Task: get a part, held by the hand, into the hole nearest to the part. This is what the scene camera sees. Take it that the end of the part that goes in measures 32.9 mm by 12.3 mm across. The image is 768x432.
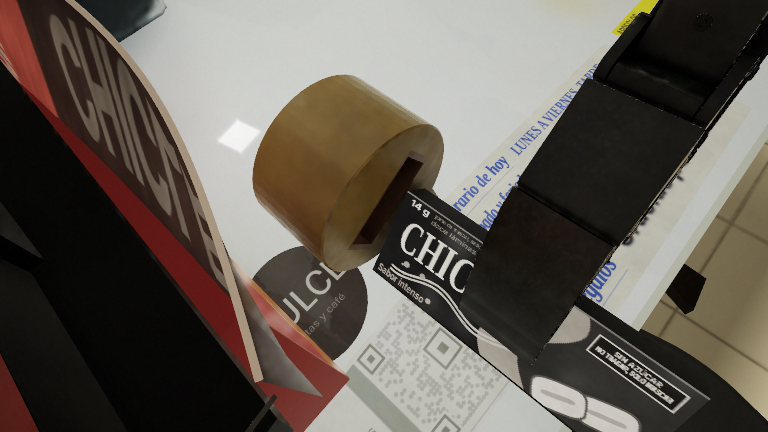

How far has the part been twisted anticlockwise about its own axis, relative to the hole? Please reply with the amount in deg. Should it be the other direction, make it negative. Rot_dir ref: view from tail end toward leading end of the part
11
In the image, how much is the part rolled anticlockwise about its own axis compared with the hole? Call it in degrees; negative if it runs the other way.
11
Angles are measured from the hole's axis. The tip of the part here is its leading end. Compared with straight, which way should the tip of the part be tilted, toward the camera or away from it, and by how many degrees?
Toward the camera, 3°
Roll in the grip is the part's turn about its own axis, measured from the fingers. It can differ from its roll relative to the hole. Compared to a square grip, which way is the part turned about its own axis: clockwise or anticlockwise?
Anticlockwise
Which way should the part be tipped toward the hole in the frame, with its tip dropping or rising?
rising
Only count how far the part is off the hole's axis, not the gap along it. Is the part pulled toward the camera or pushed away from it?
pushed
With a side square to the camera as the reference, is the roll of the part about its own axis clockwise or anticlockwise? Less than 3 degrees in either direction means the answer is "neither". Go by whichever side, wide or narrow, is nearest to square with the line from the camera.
Anticlockwise
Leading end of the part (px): (396, 228)
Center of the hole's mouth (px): (388, 203)
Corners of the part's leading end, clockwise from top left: (406, 189), (424, 188), (388, 261), (369, 267)
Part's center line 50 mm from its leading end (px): (514, 315)
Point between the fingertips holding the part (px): (499, 329)
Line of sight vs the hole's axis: 66 degrees
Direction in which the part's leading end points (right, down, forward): [-0.72, -0.53, 0.44]
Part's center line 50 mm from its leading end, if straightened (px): (511, 319)
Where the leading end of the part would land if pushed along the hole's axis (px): (393, 225)
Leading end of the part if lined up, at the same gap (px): (392, 206)
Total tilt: 4 degrees
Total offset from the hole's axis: 17 mm
